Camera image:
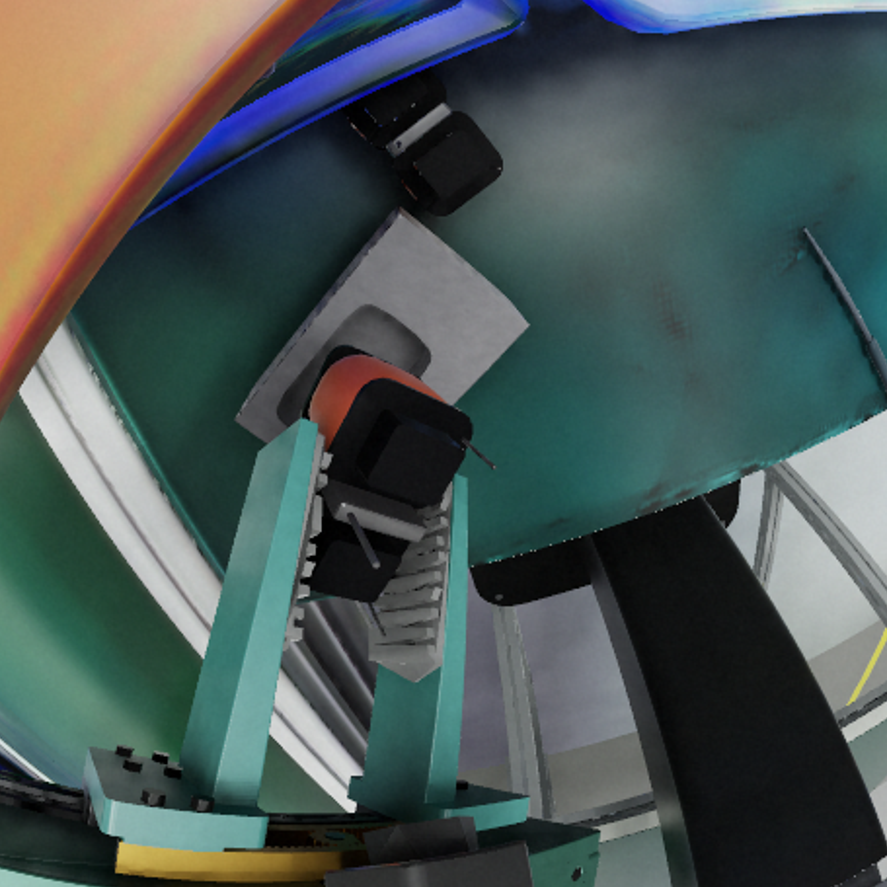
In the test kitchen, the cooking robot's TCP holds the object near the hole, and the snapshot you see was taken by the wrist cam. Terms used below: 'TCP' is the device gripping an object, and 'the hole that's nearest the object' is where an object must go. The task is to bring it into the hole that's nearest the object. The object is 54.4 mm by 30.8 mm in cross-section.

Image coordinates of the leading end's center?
(339, 447)
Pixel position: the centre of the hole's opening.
(351, 385)
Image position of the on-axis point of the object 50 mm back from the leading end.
(406, 556)
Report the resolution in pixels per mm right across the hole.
3.0
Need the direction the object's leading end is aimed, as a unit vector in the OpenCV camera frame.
[-0.21, -0.34, 0.92]
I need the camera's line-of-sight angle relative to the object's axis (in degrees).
29 degrees
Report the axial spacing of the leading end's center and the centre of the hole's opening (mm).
41.2 mm
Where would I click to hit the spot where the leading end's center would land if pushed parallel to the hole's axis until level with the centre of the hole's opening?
(351, 385)
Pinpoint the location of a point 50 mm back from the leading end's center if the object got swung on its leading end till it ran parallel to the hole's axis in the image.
(313, 578)
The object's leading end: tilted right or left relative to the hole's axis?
left
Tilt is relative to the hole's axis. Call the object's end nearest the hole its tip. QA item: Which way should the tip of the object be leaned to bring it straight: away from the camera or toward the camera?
The tip should be leaned 8° toward the camera.
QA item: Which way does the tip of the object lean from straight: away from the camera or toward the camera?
The tip leans 8° away from the camera.
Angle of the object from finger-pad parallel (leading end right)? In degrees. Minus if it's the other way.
1
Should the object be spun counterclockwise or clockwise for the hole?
Clockwise
